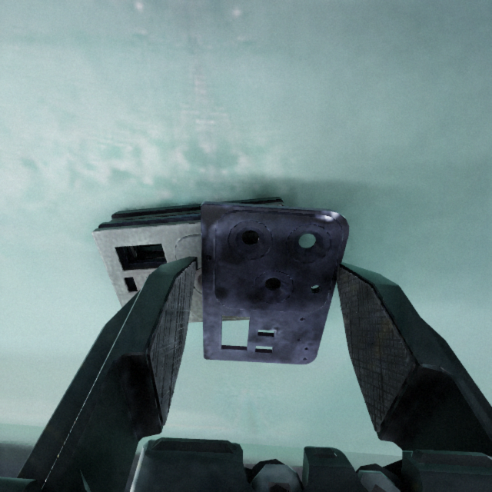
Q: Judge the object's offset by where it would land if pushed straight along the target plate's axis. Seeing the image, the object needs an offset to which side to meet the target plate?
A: The left
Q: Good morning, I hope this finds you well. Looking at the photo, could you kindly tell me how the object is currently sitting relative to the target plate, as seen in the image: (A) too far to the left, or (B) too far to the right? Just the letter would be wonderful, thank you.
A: B
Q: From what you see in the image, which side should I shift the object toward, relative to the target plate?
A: The left
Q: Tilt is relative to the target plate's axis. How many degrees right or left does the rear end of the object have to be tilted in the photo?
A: 2° left.
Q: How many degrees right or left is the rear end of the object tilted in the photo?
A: 2° right.
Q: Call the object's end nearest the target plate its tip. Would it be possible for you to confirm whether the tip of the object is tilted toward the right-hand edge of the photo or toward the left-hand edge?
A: It is tilted toward the left-hand edge.
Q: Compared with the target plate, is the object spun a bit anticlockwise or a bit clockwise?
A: clockwise
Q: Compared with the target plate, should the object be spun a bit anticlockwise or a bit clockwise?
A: anticlockwise
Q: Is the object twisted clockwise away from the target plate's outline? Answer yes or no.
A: Yes
